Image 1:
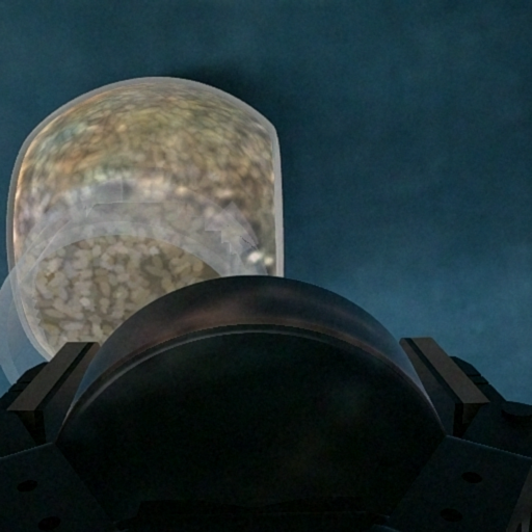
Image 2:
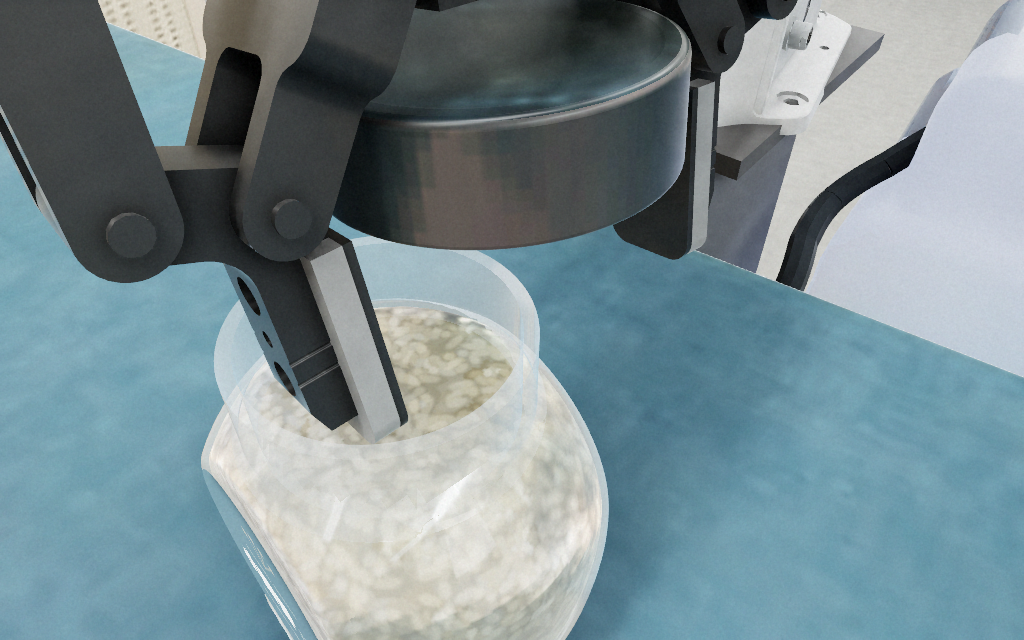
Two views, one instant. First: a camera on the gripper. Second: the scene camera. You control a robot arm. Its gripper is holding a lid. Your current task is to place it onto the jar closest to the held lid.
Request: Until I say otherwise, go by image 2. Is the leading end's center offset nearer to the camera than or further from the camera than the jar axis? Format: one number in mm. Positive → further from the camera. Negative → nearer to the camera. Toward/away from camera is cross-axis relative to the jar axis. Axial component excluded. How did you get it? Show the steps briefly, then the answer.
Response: Image 2: leading end at (497, 155), jar at (380, 329)
Image 1: leading end at (251, 437), jar at (130, 345)
Let g be the gap along the axis, d the offset away from image 2's camera, and s the offset to the right in image 2
s ≈ 23.9 mm
In image 2 it looks 27.5 mm out along the axis: 0.73 g + 0.67 d - 0.08 s = 27.5
In image 1 it looks 10.5 mm out along the axis: 0.57 g - 0.8 d + 0.2 s = 10.5
Solving: g = 28.3 mm, d = 13.0 mm
Answer: 13.0
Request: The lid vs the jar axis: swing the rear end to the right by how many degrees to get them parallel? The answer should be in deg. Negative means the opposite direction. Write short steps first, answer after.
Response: Leading end at (497, 155)
10 mm back along its center line: (492, 101)
If it were straight, that would be at (496, 103)
The difference has a component of 3.2 px to the left
At about 5.83 px/mm, that's 3.2 / 5.83 = 0.5 mm
Its rear end leans asin(0.5 / 10) = 3° that way, so its leading end points to the right
Answer: 3
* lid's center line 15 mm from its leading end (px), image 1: (252, 490)
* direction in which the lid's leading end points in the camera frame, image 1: [-0.04, -0.33, 0.94]
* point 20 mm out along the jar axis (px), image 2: (366, 244)
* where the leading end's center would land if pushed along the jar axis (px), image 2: (498, 277)
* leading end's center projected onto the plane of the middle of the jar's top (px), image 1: (250, 353)
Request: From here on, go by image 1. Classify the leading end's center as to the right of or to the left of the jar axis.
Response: right
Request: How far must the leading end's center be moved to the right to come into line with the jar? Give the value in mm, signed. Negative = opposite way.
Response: -27.0
